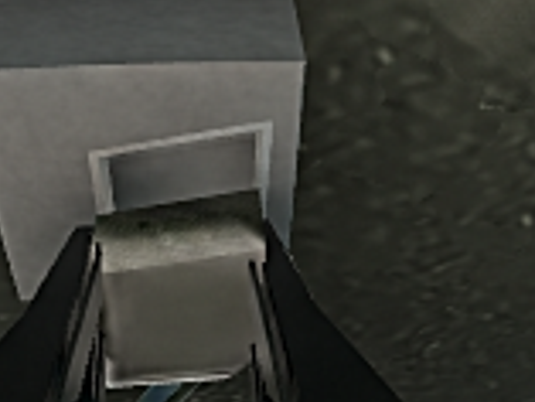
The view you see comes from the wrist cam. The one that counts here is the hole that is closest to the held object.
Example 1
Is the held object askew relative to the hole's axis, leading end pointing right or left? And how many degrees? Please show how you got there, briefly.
Leading end at [179, 256]
20 mm back along its center line: [178, 332]
If it were straight, that would be at [178, 332]
The difference has a component of 0.2 px right
At about 5.09 px/mm, that's 0.2 / 5.09 = 0.0 mm
Its rear end leans asin(0.0 / 20) = 0° that way
So: 0 deg

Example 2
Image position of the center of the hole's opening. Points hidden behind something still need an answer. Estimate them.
[181, 201]

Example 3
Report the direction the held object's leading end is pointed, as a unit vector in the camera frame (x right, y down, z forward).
[-0.01, -0.76, 0.65]

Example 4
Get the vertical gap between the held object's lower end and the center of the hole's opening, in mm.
18.8 mm

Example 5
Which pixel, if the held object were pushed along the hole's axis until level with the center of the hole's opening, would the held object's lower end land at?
[180, 195]

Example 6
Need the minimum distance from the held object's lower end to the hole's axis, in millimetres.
2.2 mm
